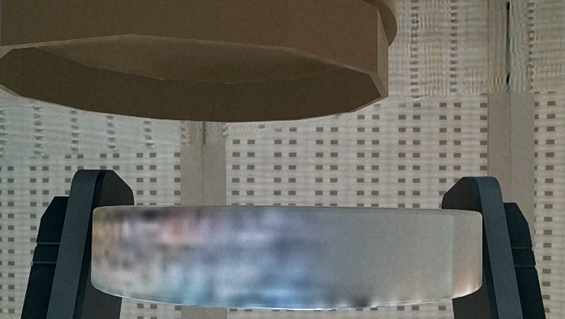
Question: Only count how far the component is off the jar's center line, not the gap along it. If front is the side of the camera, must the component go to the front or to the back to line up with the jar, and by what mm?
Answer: To the front, 11 mm.
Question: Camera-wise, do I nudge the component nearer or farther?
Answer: nearer
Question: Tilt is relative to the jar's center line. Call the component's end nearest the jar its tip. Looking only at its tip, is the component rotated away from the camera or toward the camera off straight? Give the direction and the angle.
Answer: Away from the camera, 4°
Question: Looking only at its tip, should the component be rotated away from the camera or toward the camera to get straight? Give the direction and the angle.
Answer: Toward the camera, 4°
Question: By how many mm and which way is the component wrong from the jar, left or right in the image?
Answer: 20 mm right
